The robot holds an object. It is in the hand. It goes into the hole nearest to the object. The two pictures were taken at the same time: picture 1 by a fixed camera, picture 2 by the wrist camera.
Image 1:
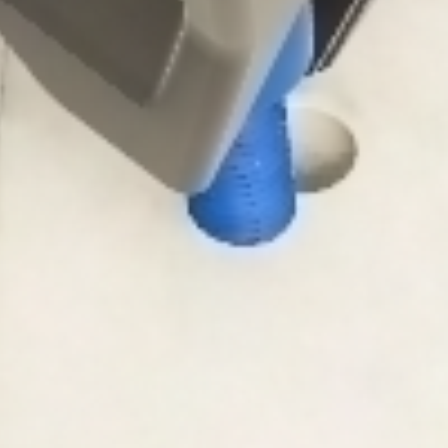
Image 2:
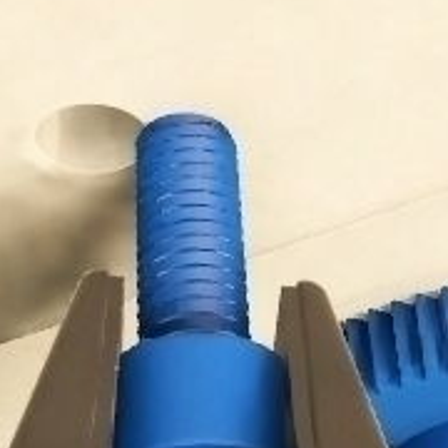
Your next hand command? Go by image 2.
Move the object 7.5 mm left. Then guide it straight in.
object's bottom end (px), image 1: [242, 207]
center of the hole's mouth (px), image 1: [299, 148]
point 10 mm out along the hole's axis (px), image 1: [290, 72]
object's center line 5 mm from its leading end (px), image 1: [237, 172]
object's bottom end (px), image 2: [186, 144]
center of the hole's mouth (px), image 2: [92, 140]
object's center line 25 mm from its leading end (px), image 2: [198, 435]
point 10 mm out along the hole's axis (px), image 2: [89, 247]
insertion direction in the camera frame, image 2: [-0.01, -0.81, 0.59]
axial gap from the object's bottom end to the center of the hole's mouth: 0.3 mm
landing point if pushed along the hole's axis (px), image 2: [186, 141]
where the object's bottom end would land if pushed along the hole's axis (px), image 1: [243, 209]
